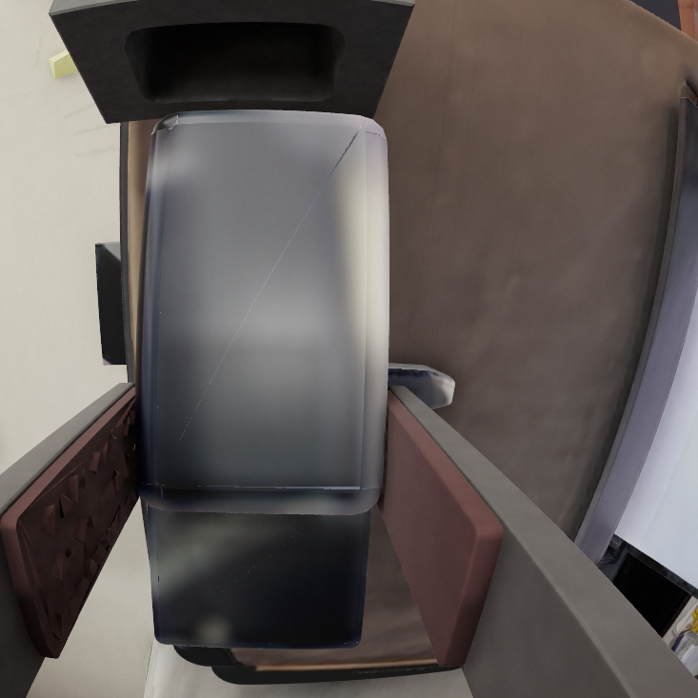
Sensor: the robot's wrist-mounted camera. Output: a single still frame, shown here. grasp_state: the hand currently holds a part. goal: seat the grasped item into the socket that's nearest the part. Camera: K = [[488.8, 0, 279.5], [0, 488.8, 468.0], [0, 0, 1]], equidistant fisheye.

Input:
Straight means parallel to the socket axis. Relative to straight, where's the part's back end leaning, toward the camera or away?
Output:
It's leaning away from the camera.
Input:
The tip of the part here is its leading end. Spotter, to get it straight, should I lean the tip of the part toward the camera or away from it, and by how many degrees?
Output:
Away from the camera, 4.8°
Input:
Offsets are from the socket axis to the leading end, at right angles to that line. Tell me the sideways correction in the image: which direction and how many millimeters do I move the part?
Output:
Left, 8.1 mm
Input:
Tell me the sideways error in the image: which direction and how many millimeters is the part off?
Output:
Right, 8.1 mm
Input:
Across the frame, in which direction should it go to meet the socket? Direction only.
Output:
left
